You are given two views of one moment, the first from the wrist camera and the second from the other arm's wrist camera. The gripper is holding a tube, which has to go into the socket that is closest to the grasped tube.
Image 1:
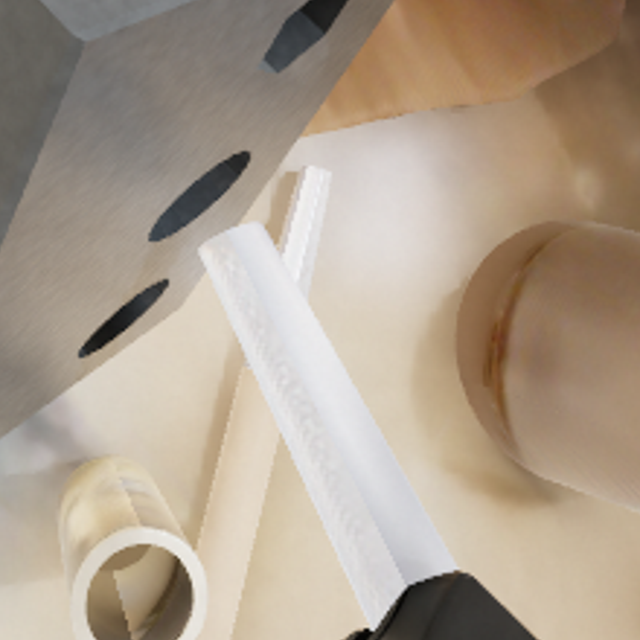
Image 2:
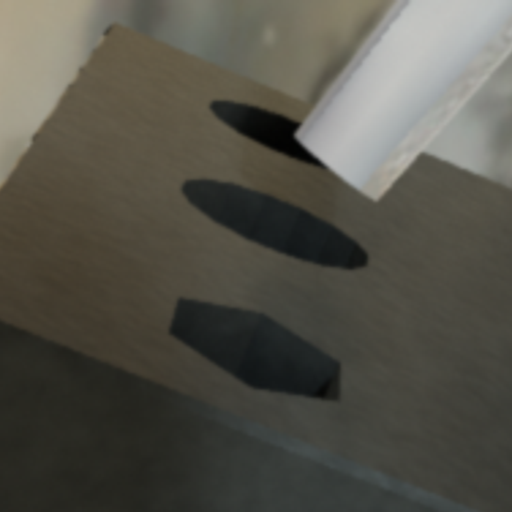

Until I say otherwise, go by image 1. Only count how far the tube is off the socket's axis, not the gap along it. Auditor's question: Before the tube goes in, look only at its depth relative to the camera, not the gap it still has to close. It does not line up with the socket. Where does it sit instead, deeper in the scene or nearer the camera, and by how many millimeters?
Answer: Nearer the camera, 2 mm
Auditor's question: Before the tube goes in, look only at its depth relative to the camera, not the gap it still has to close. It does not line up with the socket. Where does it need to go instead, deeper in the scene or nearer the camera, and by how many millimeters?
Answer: Deeper in the scene, 2 mm
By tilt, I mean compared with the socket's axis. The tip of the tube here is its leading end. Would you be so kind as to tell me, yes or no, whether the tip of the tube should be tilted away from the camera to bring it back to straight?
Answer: No
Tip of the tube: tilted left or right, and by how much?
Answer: Right by 15°
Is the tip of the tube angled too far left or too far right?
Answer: Too far right
